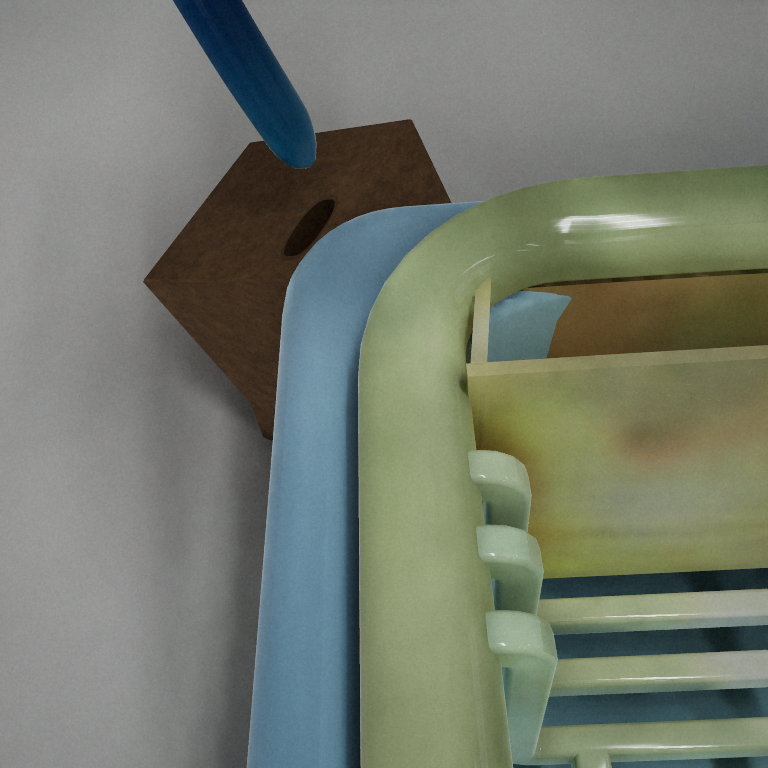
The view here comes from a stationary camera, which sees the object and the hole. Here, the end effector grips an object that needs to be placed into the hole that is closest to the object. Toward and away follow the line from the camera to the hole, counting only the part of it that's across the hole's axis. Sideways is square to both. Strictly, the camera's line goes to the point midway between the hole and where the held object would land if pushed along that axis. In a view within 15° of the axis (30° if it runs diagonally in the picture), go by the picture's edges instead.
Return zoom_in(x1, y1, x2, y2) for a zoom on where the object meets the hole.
zoom_in(120, 0, 520, 400)
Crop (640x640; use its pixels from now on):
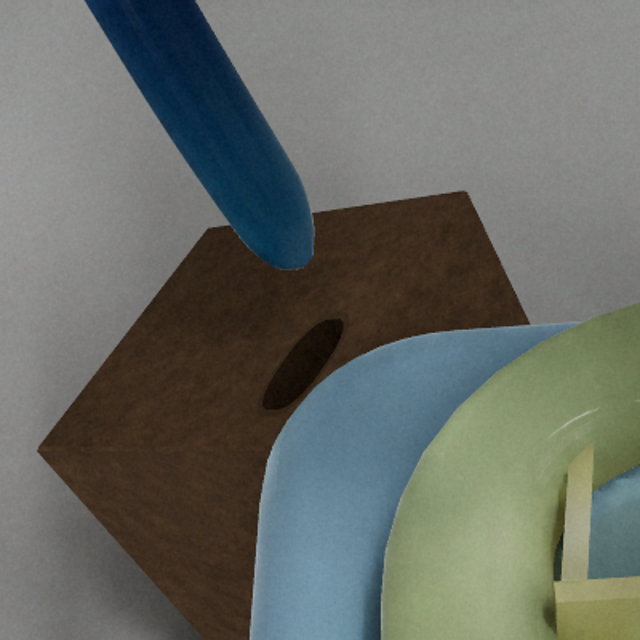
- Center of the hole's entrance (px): (303, 363)
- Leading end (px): (303, 260)
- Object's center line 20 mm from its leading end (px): (209, 107)
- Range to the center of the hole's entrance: 15.6 cm
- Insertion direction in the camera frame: [0.42, 0.62, 0.66]
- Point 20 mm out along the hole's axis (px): (215, 227)
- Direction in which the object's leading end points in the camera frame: [0.43, 0.61, 0.66]
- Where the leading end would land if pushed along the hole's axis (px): (348, 334)
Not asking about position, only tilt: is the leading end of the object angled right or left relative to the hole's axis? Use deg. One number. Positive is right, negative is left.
0
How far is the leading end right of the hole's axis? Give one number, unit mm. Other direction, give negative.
6.5
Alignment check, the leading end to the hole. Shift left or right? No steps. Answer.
Left
